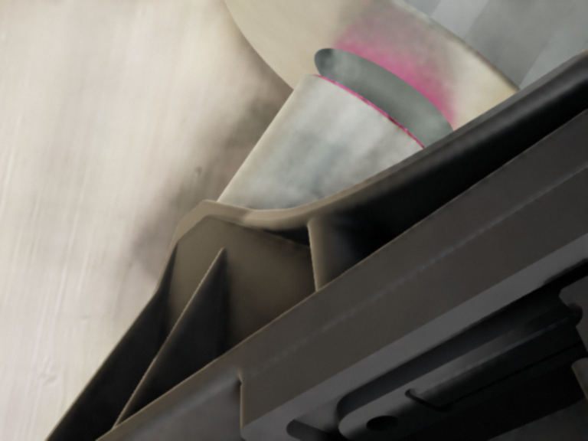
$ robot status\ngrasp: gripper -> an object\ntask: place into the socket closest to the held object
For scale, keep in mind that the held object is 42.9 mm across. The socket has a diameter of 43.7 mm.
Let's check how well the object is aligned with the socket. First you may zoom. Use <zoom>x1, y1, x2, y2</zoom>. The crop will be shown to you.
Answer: <zoom>250, 20, 480, 250</zoom>
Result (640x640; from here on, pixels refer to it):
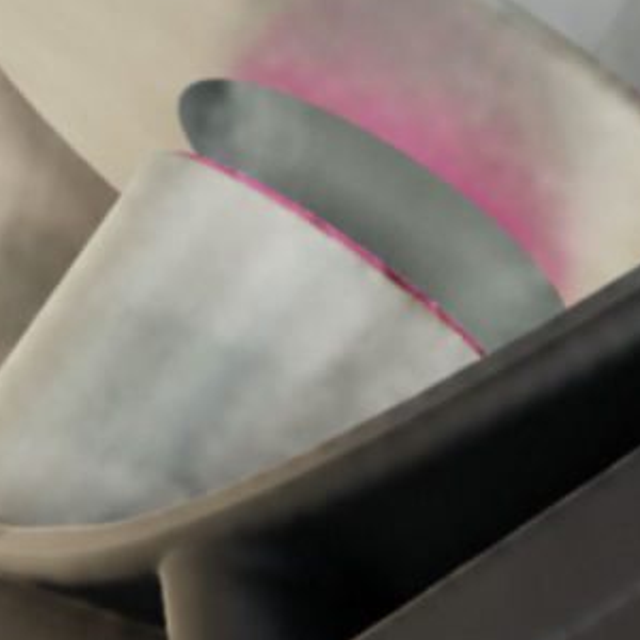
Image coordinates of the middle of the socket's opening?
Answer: (368, 229)
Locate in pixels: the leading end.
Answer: (335, 276)
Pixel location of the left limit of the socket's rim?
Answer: (178, 102)
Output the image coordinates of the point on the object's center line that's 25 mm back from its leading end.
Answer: (186, 485)
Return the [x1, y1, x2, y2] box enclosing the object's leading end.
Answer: [155, 141, 520, 403]
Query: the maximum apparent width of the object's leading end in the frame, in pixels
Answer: 444 px
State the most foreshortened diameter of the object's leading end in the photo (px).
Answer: 75 px
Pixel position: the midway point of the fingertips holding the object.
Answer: (13, 628)
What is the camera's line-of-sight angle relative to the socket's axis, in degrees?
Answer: 72 deg
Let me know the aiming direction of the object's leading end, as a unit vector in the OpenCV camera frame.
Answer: [0.58, -0.81, -0.06]
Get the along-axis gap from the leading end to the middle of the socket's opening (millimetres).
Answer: 4.6 mm
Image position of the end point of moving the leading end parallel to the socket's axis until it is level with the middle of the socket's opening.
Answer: (361, 238)
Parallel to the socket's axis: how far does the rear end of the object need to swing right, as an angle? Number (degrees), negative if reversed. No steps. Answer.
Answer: 1
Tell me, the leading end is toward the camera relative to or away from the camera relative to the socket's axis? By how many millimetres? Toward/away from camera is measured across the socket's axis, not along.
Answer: Away, 3.7 mm
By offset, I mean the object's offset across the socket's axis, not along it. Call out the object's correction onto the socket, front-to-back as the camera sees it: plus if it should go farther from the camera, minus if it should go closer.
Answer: -3.7 mm
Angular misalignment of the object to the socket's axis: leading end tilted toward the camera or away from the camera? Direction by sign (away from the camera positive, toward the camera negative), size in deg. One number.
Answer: -6
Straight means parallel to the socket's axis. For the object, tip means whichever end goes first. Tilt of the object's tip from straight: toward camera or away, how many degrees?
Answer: Toward, 6°
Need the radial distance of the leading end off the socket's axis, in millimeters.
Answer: 3.7 mm
